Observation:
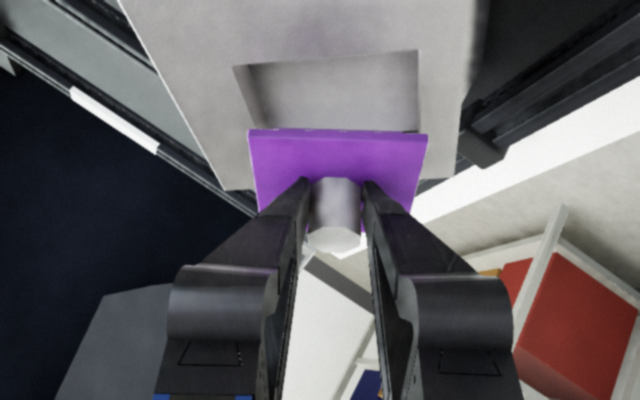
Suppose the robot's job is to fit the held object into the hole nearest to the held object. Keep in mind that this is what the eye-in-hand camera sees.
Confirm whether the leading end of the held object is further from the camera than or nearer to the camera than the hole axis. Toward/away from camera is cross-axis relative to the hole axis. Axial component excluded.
further
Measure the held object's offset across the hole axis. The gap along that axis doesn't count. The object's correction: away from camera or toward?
Toward the camera.
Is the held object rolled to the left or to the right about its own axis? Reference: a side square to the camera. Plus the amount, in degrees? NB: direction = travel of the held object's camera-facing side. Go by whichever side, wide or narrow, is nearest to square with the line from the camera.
1.0° right
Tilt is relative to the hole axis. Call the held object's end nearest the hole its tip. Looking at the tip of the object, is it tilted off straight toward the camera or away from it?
Away
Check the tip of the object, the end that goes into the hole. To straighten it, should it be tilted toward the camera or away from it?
Toward the camera
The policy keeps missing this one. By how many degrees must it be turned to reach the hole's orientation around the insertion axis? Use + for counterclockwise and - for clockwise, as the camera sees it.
8.8°
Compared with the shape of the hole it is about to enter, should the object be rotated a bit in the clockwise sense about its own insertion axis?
No
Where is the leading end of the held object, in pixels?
[335, 167]
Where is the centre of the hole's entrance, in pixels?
[335, 118]
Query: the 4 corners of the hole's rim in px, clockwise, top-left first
[230, 65], [421, 48], [420, 160], [272, 169]
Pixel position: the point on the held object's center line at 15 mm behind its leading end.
[334, 205]
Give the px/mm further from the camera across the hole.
1.9
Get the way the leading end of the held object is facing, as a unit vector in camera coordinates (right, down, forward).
[0.03, -0.83, 0.55]
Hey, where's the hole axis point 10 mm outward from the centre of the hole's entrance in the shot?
[335, 142]
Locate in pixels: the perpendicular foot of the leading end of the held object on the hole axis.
[335, 157]
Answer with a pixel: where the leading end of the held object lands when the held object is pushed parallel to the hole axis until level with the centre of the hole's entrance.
[336, 128]
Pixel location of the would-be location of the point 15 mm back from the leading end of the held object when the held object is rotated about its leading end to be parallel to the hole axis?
[335, 206]
